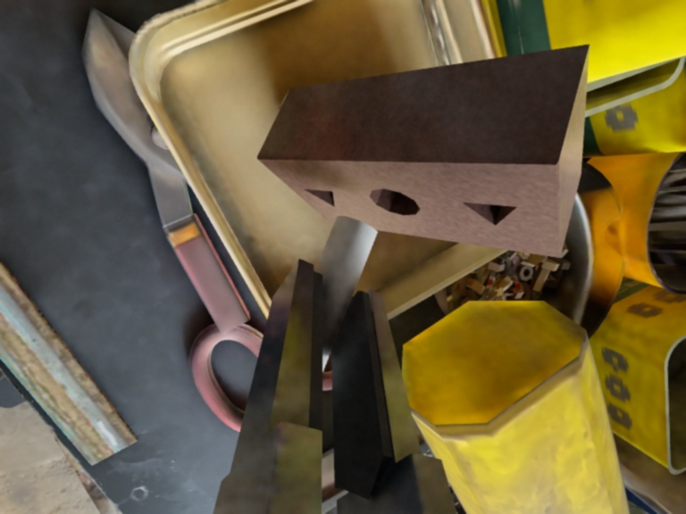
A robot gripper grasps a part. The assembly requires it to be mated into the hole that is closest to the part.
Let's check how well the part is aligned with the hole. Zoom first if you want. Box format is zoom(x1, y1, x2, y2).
zoom(290, 120, 500, 330)
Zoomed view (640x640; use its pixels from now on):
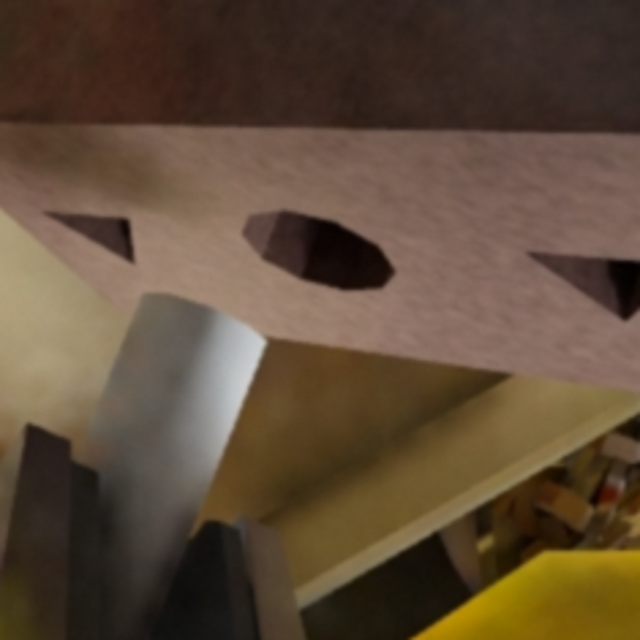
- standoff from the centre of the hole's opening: 10.6 mm
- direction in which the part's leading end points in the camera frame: [0.37, -0.92, 0.13]
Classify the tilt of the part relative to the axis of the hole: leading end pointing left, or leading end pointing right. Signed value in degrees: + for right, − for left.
+1
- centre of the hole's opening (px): (317, 252)
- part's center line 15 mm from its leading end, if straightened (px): (143, 473)
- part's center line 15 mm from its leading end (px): (141, 474)
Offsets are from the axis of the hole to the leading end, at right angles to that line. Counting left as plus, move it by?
-7.5 mm
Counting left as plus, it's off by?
7.5 mm
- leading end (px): (203, 321)
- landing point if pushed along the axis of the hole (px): (243, 220)
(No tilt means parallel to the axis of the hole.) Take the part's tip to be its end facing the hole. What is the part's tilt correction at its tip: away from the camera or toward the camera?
The tip needs 5° away from the camera.
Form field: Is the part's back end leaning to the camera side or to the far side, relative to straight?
The back end leans 5° to the far side.
